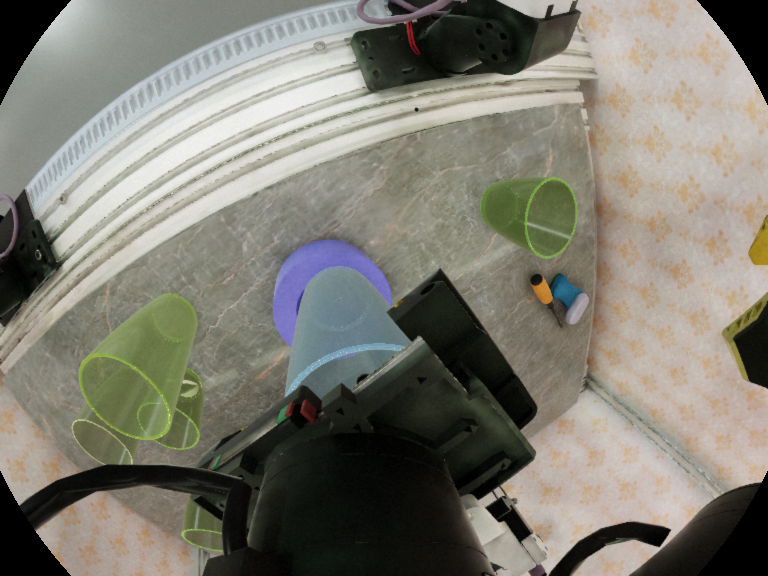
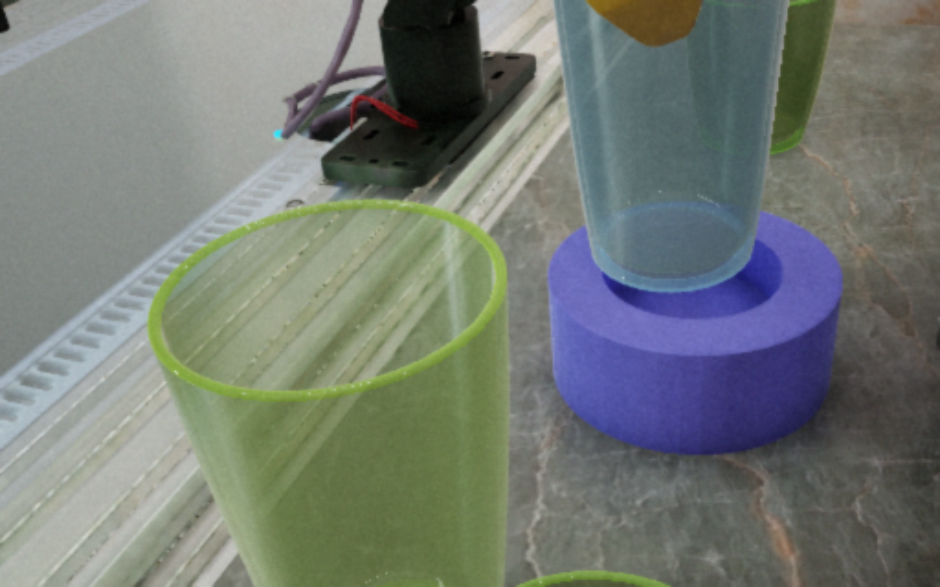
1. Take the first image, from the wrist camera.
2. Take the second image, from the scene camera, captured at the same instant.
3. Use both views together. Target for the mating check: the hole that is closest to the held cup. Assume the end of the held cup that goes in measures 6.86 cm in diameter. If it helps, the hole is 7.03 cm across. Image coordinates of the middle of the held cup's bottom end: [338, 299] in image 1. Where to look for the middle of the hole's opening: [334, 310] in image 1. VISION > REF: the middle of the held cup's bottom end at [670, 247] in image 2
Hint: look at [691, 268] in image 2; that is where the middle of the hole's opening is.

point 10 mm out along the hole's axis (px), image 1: [335, 315]
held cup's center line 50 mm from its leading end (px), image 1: [344, 327]
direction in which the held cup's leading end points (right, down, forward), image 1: [-0.24, -0.37, 0.90]
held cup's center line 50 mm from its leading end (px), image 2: [670, 136]
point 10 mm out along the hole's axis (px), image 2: [691, 246]
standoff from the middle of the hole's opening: 3.7 mm
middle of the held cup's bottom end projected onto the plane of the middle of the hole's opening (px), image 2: [670, 254]
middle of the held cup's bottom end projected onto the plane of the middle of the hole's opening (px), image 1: [337, 298]
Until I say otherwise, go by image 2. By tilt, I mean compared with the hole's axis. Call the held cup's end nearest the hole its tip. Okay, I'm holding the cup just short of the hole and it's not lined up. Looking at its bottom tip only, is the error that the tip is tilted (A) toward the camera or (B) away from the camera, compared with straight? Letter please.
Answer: B
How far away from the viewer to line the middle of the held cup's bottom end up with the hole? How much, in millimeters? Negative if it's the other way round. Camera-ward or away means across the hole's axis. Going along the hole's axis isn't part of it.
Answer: -9.8
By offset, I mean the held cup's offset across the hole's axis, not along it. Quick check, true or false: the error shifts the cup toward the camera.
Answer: False
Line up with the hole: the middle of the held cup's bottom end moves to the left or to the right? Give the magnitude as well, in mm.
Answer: right, 8.2 mm
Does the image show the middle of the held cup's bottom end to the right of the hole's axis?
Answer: no
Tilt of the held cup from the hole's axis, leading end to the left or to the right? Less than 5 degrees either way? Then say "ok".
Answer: ok
